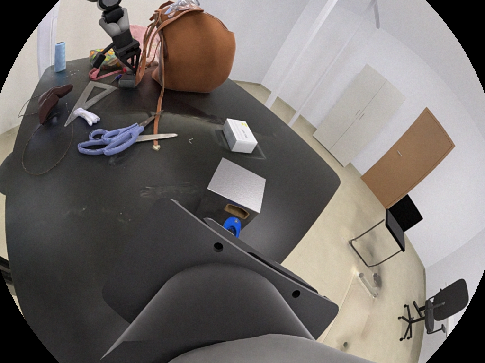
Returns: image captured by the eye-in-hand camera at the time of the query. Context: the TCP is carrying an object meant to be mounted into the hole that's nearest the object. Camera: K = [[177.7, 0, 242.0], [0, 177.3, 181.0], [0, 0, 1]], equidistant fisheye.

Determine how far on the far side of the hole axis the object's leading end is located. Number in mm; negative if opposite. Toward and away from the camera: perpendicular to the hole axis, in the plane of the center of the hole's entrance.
0.0
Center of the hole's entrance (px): (237, 211)
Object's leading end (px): (234, 218)
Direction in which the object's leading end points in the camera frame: [0.23, -0.72, 0.66]
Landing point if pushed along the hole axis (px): (236, 211)
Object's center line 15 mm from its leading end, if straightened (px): (231, 230)
